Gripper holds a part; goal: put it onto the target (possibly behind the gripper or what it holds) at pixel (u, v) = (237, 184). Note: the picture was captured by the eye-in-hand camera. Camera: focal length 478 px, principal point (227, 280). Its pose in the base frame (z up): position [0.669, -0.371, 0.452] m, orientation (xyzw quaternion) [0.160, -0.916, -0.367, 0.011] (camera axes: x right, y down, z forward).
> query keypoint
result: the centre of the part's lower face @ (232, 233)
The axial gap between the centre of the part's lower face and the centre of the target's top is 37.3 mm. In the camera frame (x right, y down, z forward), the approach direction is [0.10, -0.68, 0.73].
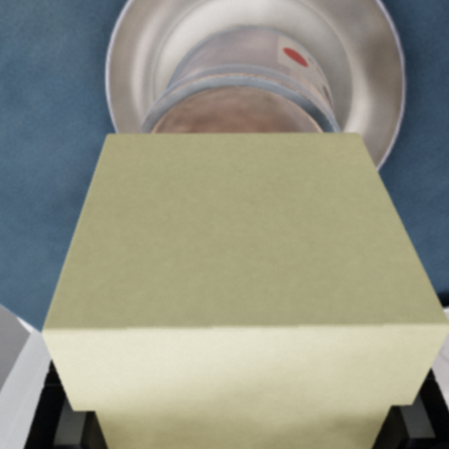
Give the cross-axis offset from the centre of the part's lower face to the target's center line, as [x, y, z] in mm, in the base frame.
[-0.1, 4.7, 0.0]

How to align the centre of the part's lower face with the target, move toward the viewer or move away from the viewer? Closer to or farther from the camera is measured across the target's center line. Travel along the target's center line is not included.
Away

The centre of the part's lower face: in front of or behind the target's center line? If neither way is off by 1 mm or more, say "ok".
In front

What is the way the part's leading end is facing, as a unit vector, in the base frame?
[0.12, 0.02, -0.99]

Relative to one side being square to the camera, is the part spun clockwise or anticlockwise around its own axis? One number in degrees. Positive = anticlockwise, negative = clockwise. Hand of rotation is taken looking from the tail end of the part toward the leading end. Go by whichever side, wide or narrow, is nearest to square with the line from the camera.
-3.2

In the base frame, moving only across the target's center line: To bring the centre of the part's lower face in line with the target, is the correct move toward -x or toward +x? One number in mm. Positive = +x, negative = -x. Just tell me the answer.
-0.1

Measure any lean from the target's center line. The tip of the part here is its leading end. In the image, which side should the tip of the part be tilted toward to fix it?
Right

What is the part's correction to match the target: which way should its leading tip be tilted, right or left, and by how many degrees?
Right, 7.1 degrees

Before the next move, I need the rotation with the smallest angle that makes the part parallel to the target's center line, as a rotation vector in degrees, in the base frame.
[-1, 7, 0]

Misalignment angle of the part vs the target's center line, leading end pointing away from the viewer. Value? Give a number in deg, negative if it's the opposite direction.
-0.2
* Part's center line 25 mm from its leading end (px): (234, 287)
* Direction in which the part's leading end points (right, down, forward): [-0.03, -0.69, 0.72]
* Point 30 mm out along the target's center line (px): (230, 230)
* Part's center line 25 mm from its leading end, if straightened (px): (224, 286)
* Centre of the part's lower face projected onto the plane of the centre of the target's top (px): (240, 173)
